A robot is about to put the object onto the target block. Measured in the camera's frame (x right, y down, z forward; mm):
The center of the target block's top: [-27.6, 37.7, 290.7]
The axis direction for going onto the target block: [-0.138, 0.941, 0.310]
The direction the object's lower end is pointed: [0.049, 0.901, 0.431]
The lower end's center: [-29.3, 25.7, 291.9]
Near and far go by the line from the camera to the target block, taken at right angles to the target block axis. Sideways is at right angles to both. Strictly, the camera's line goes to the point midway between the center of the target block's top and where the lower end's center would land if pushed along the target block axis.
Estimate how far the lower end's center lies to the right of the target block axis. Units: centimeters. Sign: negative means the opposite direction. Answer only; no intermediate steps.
-0.31
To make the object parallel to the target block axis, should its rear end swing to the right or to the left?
Right
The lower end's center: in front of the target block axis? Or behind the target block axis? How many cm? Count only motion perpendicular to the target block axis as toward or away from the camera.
Behind, 0.50 cm
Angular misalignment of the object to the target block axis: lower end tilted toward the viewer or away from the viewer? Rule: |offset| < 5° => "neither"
Away
